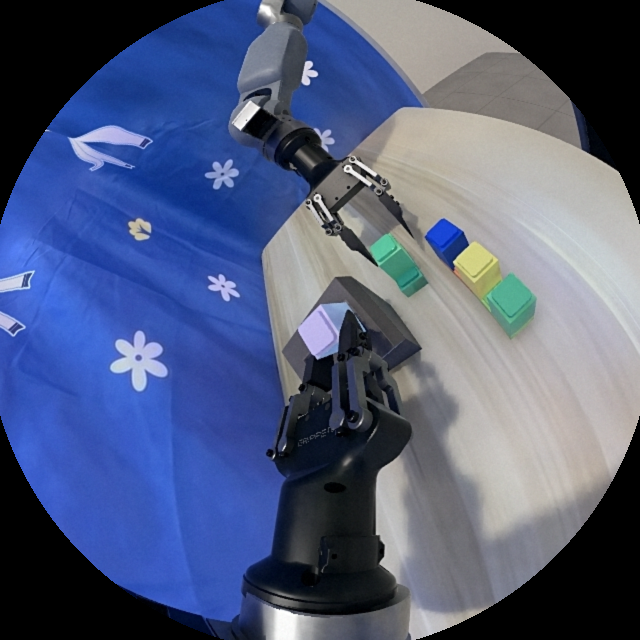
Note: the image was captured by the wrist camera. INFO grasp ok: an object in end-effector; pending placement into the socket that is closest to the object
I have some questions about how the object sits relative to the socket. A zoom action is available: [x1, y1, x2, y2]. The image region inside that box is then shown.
[280, 280, 390, 390]
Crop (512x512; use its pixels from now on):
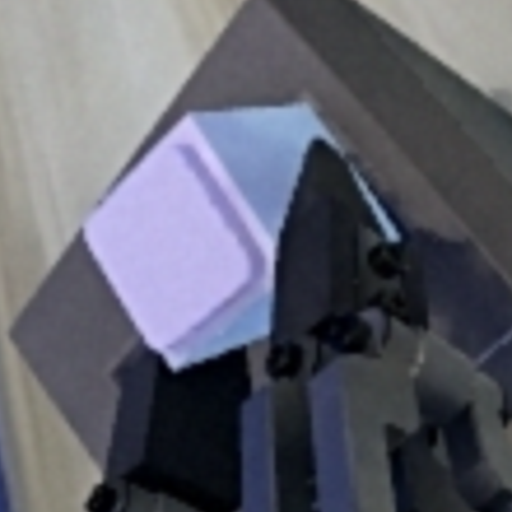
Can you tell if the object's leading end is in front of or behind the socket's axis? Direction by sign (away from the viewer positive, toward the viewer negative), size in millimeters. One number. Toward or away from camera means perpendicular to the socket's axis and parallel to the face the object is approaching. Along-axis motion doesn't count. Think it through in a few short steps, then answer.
Leading end at x=299, y=217, socket at x=310, y=225
Gap along the axis ≈ 3.6 mm
Pushed straight in, it lands at x=309, y=213
Its miss has a component of 3.5 px toward the viewer
Scale that way ≈ 4.1 px/mm
Offset = 3.5 / 4.1 = 0.9 mm
So: -0.9
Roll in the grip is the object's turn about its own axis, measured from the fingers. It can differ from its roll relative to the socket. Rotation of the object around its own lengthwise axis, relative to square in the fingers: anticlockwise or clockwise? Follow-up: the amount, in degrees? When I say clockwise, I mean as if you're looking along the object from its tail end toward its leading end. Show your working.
Across its leading end, its midline runs from x=256, y=152 to x=343, y=284
Square in the fingers, that would run from x=255, y=153 to x=345, y=283
So it's rolled about 1° clockwise
So: Clockwise, 1°
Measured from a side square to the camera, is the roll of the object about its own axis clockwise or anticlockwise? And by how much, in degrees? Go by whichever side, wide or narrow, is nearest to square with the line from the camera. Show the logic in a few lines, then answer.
Across its leading end, its midline runs from x=256, y=152 to x=343, y=284
Square to the camera, that would run from x=280, y=138 to x=318, y=296
So it's rolled about 23° anticlockwise
So: Anticlockwise, 23°
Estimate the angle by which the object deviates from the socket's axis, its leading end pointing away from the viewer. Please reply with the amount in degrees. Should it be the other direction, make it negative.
+4
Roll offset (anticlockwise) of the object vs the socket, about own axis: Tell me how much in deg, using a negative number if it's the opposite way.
-5
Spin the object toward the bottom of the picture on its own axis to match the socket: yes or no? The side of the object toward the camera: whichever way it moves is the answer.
No
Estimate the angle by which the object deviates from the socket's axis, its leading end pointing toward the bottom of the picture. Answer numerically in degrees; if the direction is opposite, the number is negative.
+3
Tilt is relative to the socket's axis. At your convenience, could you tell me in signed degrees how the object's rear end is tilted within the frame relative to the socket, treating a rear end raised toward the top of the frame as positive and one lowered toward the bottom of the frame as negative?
+3°
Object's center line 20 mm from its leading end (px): x=241, y=231
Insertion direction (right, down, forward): [0.64, -0.17, 0.75]
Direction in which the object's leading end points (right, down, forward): [0.61, -0.10, 0.79]
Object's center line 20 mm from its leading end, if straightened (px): x=237, y=239
